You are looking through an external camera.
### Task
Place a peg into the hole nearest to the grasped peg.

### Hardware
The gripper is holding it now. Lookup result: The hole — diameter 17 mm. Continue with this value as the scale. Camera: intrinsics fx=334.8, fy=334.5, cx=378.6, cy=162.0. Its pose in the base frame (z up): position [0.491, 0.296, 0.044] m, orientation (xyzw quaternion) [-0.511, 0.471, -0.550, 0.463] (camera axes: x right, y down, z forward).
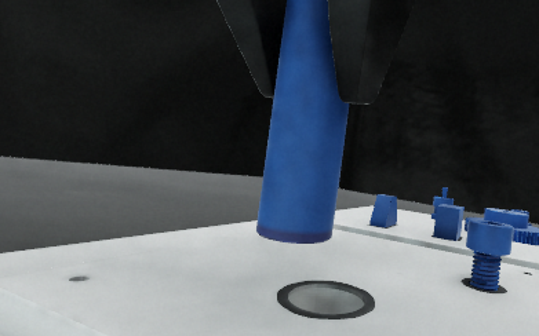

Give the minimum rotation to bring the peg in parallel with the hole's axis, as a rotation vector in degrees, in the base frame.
[0, 1, 0]
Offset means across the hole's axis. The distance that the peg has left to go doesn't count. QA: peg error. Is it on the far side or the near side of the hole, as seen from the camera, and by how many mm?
Near side, 1.4 mm
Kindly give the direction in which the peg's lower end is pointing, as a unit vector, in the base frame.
[0.01, 0.00, -1.00]
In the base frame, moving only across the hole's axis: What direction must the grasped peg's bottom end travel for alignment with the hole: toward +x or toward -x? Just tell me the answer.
+x
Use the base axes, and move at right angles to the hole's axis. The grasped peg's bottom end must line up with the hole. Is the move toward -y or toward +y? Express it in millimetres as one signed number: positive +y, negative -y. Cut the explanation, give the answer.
-8.6
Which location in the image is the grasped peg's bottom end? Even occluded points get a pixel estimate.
(294, 235)
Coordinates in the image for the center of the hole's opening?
(327, 297)
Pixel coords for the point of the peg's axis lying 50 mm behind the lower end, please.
(325, 9)
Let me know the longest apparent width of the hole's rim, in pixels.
78 px
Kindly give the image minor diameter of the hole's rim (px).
29 px
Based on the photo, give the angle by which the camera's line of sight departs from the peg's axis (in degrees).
77.7 degrees
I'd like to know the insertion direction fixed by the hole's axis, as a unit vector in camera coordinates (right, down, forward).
[-0.13, 0.99, -0.03]
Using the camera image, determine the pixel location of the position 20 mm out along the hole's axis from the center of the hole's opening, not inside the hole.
(338, 208)
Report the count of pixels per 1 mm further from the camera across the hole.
1.7
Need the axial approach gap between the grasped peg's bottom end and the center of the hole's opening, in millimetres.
13.4 mm
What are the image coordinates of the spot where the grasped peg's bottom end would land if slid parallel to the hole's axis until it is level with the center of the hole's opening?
(286, 297)
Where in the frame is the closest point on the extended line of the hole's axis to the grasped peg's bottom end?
(335, 237)
